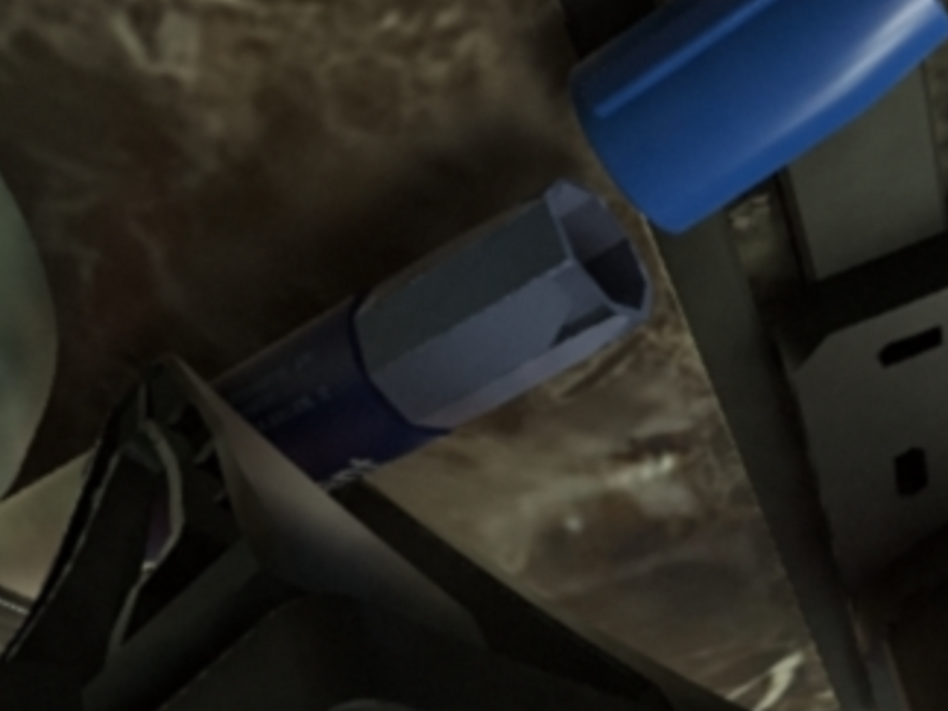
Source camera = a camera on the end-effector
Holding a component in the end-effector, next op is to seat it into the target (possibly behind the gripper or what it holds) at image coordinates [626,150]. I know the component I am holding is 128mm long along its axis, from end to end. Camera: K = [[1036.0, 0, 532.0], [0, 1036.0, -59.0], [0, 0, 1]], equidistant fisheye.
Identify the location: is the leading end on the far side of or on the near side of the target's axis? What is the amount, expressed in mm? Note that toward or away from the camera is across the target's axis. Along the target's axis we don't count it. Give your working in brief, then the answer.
Leading end at (602, 246), target at (626, 150)
Gap along the axis ≈ 7.2 mm
Pushed straight in, it lands at (658, 211)
Its miss has a component of 6.5 px to the near side
Scale that way ≈ 2.68 px/mm
Offset = 6.5 / 2.68 = 2.4 mm
=> 2.4 mm to the near side
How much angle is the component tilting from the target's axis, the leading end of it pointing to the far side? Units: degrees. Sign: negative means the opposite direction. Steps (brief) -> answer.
Leading end at (602, 246)
50 mm back along its center line: (283, 427)
If it were straight, that would be at (276, 430)
The difference has a component of 7.6 px to the far side
At about 5.0 px/mm, that's 7.6 / 5.0 = 1.5 mm
Its rear end leans asin(1.5 / 50) = 2° that way, so its leading end points to the near side
=> -2
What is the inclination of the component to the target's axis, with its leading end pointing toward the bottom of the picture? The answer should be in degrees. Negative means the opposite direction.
0
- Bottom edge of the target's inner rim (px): (676, 226)
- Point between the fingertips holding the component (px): (223, 434)
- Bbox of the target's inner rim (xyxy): [571, 74, 679, 227]
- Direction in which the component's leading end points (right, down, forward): [0.77, -0.58, -0.26]
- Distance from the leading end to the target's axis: 7.6 mm
